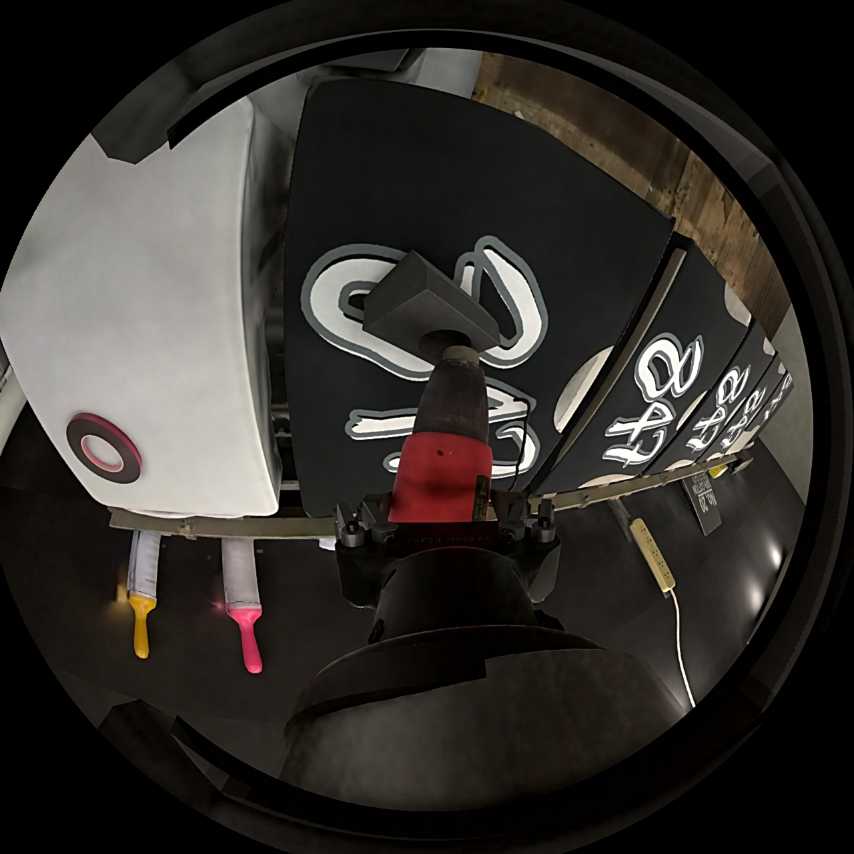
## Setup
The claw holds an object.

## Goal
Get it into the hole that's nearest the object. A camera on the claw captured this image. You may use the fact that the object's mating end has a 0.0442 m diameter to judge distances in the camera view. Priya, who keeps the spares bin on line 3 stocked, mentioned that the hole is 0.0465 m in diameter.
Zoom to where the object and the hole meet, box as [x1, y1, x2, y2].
[350, 320, 590, 560]
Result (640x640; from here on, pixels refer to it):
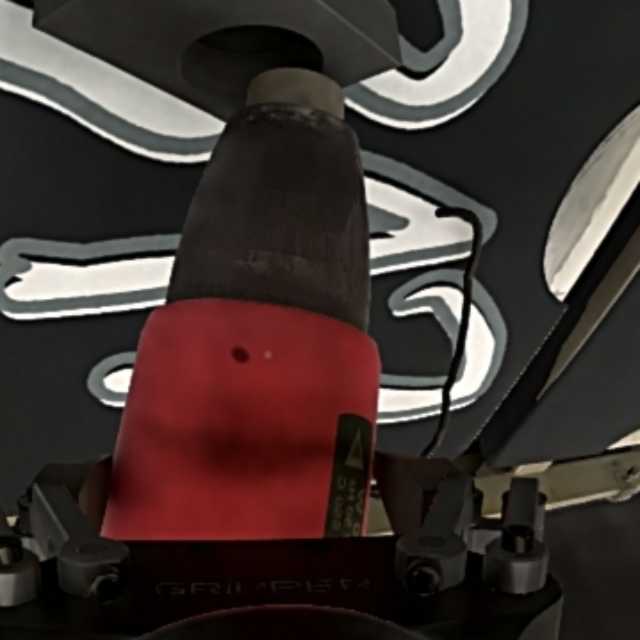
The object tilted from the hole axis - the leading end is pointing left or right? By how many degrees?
10 degrees right
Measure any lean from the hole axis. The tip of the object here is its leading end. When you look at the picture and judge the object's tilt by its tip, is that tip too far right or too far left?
The tip is too far right.
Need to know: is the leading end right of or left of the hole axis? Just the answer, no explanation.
Right
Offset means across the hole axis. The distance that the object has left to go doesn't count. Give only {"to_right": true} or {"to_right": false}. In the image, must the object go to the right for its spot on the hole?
{"to_right": false}
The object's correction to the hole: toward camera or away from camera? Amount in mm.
Toward camera, 11 mm.
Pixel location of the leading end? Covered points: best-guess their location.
x=297, y=92
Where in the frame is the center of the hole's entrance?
x=251, y=65
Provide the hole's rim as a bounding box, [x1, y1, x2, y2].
[178, 24, 323, 100]
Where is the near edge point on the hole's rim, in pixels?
x=247, y=24
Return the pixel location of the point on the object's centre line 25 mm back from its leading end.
x=288, y=159
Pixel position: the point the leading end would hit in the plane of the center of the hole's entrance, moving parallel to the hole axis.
x=296, y=80
